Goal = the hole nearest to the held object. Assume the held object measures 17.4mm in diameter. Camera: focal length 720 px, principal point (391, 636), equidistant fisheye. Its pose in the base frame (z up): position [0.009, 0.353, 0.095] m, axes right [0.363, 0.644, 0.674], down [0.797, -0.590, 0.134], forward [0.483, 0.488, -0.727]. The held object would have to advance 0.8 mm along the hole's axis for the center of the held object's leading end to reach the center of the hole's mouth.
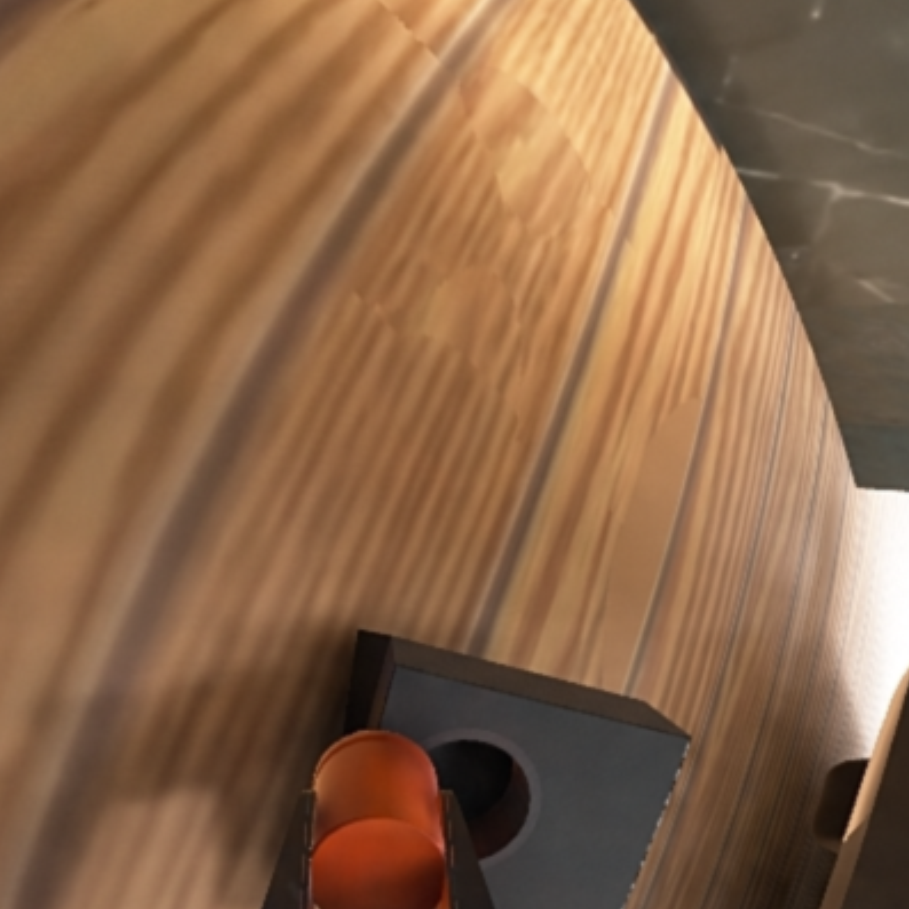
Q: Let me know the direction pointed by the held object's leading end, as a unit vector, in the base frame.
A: [0.25, 0.60, -0.76]

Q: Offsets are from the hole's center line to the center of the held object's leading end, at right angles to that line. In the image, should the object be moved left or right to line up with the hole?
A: Right

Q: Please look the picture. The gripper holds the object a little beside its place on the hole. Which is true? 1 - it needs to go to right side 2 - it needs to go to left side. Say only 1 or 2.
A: 1

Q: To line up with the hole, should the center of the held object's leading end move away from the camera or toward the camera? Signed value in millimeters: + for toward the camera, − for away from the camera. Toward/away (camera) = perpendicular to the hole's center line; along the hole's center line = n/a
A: -5

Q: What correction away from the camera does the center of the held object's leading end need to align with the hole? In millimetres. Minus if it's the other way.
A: 5

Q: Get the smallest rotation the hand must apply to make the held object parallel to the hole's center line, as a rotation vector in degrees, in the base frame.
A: [-1, -3, -3]

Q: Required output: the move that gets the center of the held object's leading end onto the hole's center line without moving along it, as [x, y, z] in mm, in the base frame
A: [7.7, 6.8, 8.4]

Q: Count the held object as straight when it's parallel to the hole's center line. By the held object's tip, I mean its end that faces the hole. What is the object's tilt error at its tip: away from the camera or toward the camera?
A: The tip is off by 4° toward the camera.

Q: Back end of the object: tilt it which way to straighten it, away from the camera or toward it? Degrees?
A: Toward the camera, 4°

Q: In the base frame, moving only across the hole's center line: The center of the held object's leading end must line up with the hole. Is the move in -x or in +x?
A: +x

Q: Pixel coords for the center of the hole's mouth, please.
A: (463, 803)

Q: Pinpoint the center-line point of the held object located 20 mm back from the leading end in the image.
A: (377, 861)

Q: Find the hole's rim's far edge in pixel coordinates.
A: (471, 862)

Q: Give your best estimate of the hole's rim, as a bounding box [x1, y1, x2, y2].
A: [396, 739, 530, 863]

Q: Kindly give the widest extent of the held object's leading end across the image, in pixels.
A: 123 px

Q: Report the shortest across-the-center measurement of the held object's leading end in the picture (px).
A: 108 px

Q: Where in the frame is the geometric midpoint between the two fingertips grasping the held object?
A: (377, 790)

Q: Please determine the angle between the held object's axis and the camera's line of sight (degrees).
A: 27°

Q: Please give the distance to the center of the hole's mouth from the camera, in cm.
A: 10.5 cm

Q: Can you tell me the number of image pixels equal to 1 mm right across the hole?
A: 6.9

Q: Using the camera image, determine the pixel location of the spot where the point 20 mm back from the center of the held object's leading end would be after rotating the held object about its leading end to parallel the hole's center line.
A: (375, 850)

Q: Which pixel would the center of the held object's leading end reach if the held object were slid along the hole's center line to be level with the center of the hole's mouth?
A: (375, 783)
